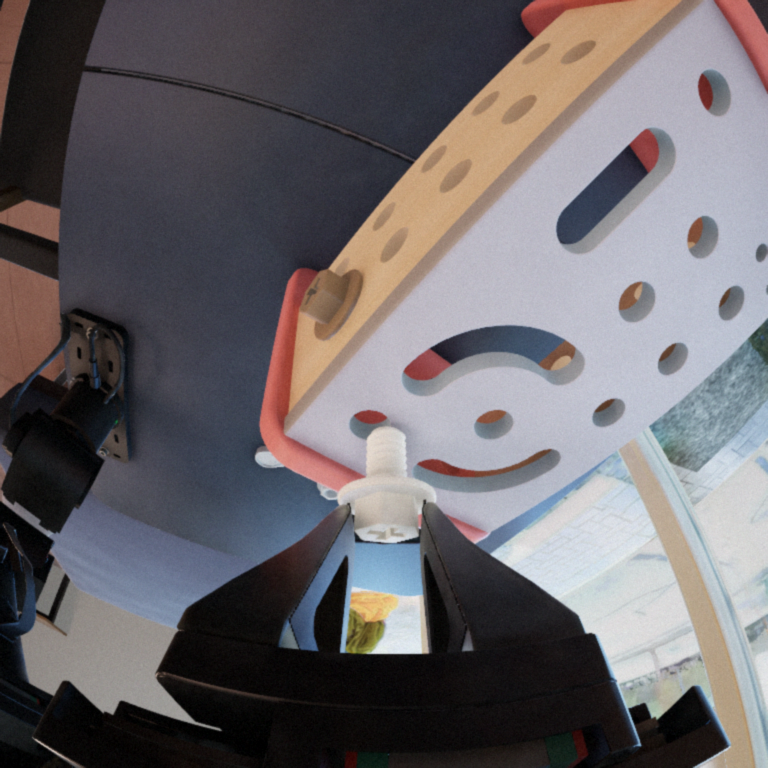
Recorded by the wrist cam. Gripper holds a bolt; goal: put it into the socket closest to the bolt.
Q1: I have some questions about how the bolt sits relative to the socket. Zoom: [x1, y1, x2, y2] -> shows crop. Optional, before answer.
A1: [290, 400, 500, 610]
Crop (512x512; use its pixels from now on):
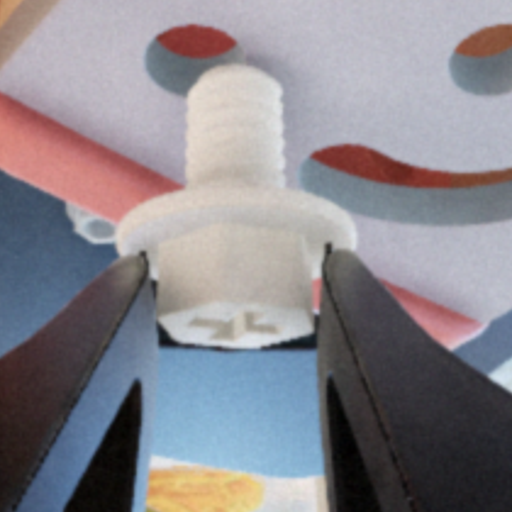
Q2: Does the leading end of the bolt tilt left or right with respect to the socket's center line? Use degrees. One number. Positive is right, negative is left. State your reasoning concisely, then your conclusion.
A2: Leading end at (237, 83)
30 mm back along its center line: (239, 269)
If it were straight, that would be at (236, 247)
The difference has a component of 4.7 px right
At about 7.55 px/mm, that's 4.7 / 7.55 = 0.6 mm
Its rear end leans asin(0.6 / 30) = 1° that way, so its leading end points left
Answer: -1
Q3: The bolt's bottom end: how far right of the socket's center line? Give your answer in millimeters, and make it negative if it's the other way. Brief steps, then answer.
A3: Leading end at (237, 83), socket at (194, 63)
Gap along the axis ≈ 2.6 mm
Pushed straight in, it lands at (237, 71)
Its miss has a component of 42.5 px right
Scale that way ≈ 6.54 px/mm
Offset = 42.5 / 6.54 = 6.5 mm
Answer: 6.5
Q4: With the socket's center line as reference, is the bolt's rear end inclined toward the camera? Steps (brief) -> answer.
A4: If it were straight, the bolt would be seen about 46° from end-on
It's seen about 58° from end-on
Its rear end leans 58 - 46 = 12° away from the camera, so its leading end points toward the camera
Answer: No
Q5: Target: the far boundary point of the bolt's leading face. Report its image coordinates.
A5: (235, 105)
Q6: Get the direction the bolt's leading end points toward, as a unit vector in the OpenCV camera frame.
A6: [-0.01, -0.77, 0.64]
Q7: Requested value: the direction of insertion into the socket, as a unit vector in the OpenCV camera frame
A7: [0.01, -0.62, 0.79]
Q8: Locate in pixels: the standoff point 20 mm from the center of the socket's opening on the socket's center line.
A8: (189, 164)
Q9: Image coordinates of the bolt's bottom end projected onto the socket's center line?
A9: (194, 75)
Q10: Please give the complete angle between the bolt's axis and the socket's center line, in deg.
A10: 12
